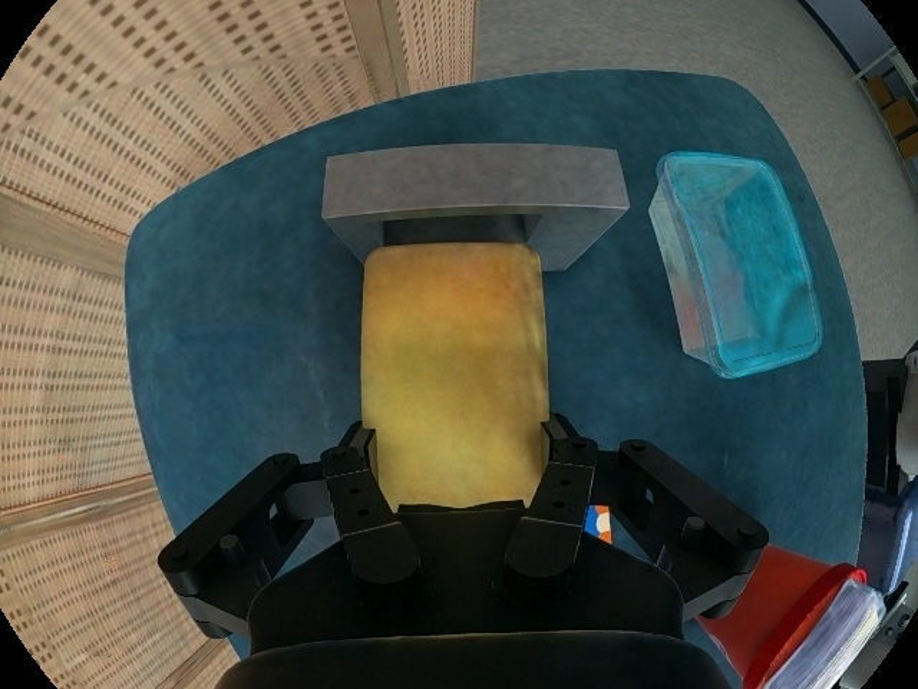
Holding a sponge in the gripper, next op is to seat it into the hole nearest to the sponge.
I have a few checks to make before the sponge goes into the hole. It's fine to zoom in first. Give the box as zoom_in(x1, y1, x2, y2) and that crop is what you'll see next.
zoom_in(250, 190, 640, 580)
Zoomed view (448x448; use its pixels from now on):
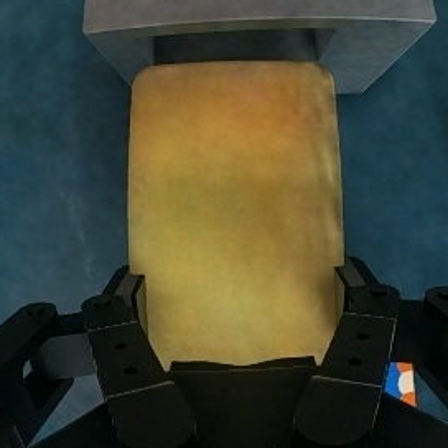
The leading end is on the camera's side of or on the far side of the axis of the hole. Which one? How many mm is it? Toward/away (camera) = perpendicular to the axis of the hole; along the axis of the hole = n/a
Far side, 0.2 mm
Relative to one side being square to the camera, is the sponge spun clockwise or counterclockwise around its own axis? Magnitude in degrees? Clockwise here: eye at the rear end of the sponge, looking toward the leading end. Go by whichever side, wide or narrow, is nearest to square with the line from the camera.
Counterclockwise, 0.2°
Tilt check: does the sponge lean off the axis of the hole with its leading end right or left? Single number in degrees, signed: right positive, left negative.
0.8
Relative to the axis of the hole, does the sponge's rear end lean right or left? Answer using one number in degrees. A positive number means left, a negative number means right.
0.8
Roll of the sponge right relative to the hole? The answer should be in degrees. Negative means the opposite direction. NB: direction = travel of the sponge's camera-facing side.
0.3
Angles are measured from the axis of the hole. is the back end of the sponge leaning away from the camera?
no
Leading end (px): [231, 77]
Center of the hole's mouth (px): [235, 48]
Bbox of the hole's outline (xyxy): [132, 28, 336, 69]
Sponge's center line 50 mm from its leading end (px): [235, 210]
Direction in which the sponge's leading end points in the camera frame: [-0.04, -0.99, 0.15]
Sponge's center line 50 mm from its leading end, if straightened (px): [237, 210]
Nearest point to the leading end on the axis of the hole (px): [236, 76]
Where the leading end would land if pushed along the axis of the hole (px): [229, 49]
